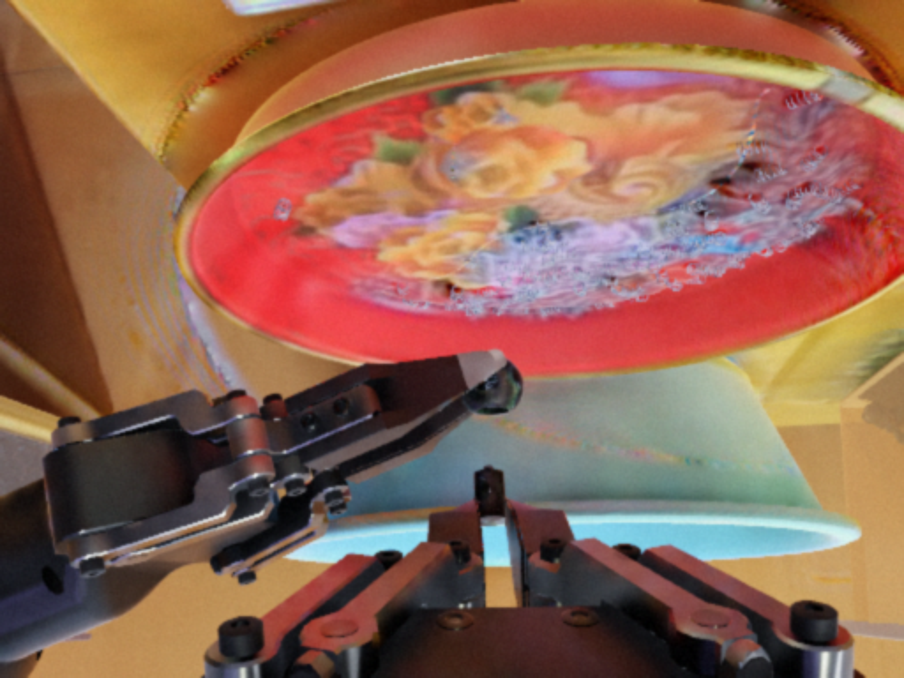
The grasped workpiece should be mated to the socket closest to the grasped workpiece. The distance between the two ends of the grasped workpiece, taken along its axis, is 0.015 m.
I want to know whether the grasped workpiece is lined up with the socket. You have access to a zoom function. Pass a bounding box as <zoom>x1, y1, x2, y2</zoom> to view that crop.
<zoom>390, 380, 570, 560</zoom>
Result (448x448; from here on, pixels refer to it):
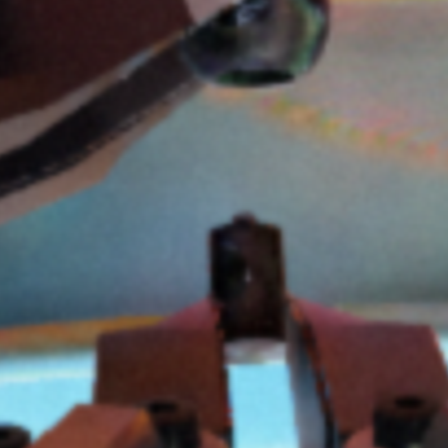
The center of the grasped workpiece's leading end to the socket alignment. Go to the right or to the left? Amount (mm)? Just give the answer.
Right, 1.7 mm
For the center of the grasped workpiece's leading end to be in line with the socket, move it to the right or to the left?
Right
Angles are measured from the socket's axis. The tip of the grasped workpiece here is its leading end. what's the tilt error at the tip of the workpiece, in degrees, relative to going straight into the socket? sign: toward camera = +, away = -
-10.9°
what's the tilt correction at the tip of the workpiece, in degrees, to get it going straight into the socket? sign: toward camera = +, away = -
+10.9°
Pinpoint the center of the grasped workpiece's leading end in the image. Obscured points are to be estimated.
(244, 216)
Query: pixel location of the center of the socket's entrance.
(254, 78)
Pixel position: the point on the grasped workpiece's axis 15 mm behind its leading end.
(250, 349)
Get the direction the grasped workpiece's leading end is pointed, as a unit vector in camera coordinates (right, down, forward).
[-0.03, -0.88, 0.48]
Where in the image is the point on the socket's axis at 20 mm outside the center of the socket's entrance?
(260, 256)
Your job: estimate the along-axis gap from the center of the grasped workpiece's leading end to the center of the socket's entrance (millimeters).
15.6 mm
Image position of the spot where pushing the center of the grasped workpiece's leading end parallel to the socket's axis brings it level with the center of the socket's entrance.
(239, 78)
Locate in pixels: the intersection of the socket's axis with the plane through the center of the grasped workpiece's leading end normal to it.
(259, 216)
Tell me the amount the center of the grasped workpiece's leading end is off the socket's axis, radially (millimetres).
1.7 mm
